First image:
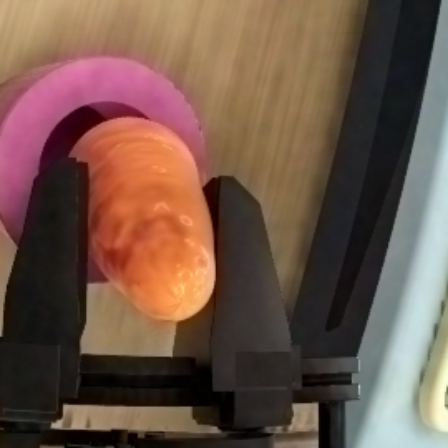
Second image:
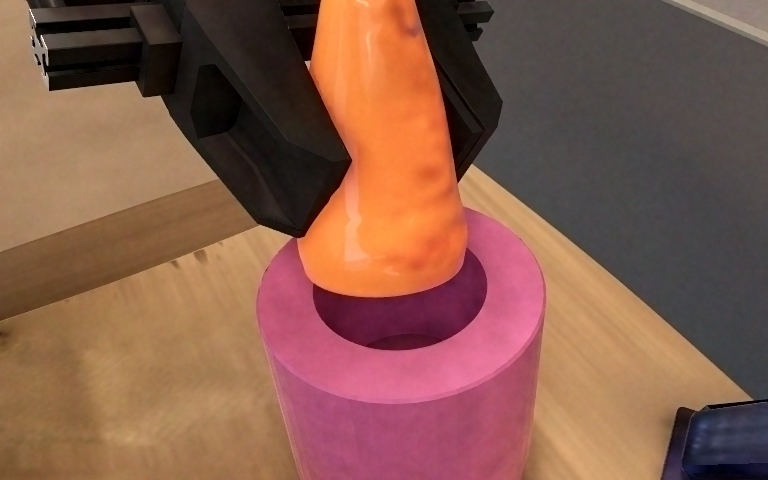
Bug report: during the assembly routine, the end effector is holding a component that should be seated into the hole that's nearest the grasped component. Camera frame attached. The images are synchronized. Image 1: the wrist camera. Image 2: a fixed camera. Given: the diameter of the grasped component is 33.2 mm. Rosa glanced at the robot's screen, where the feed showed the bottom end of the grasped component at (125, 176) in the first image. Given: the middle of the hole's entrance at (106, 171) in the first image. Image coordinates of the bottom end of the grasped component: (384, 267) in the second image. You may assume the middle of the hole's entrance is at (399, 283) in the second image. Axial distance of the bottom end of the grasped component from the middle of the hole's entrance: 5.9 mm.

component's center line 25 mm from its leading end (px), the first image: (144, 218)
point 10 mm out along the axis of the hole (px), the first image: (121, 176)
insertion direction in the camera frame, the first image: [-0.47, -0.13, 0.87]
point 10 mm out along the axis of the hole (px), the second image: (396, 247)
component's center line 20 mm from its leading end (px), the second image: (378, 170)
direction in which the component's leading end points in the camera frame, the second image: [0.06, 0.93, 0.36]
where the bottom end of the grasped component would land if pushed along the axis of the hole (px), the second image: (386, 289)
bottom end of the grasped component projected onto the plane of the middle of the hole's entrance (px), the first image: (117, 174)
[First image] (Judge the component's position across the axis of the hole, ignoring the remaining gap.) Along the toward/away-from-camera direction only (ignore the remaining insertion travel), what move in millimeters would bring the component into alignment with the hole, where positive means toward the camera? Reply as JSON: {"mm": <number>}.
{"mm": 3}
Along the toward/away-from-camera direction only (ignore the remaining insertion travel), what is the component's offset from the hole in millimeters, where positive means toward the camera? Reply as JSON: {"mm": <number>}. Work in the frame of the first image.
{"mm": -3}
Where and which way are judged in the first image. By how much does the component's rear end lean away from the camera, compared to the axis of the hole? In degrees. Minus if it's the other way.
-8.5
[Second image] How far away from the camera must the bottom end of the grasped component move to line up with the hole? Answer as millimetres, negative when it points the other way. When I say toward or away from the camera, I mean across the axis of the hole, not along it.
1
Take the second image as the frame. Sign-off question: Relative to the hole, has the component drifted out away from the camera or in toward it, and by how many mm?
In toward the camera, 1 mm
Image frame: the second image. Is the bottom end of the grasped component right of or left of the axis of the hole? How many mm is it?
3 mm left
